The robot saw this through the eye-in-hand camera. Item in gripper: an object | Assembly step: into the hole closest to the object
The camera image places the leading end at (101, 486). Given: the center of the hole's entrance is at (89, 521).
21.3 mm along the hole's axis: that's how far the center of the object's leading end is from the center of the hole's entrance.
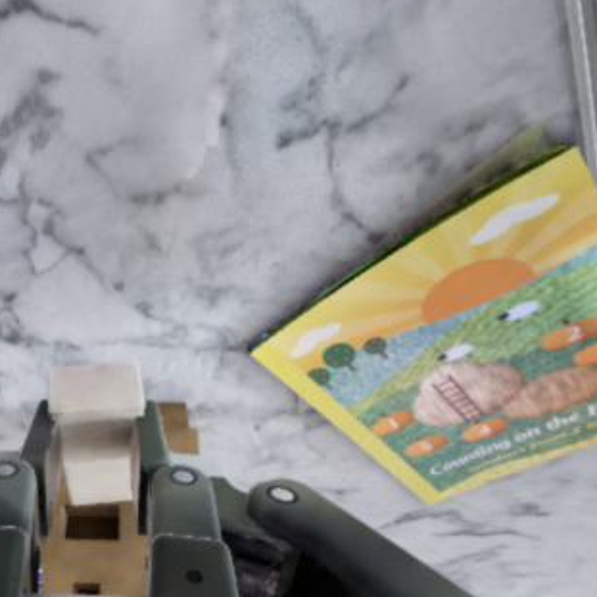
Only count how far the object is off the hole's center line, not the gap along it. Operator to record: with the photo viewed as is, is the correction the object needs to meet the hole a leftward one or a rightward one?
Leftward
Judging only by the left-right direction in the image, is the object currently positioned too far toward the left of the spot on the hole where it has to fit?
No
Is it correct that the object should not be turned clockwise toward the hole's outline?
No
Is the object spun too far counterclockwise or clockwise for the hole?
Counterclockwise
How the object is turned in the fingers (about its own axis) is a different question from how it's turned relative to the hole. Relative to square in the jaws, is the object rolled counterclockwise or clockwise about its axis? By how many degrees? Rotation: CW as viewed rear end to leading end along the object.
7° counterclockwise
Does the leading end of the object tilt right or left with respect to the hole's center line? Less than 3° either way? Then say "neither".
neither
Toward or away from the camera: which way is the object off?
Away from the camera
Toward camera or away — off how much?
7.2 mm away from the camera.
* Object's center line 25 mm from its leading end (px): (99, 461)
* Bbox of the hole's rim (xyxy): [58, 503, 119, 540]
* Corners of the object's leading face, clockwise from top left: (69, 472), (129, 466), (133, 500), (71, 506)
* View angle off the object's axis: 20°
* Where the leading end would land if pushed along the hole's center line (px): (103, 502)
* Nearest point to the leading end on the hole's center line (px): (85, 507)
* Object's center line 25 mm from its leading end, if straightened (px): (97, 462)
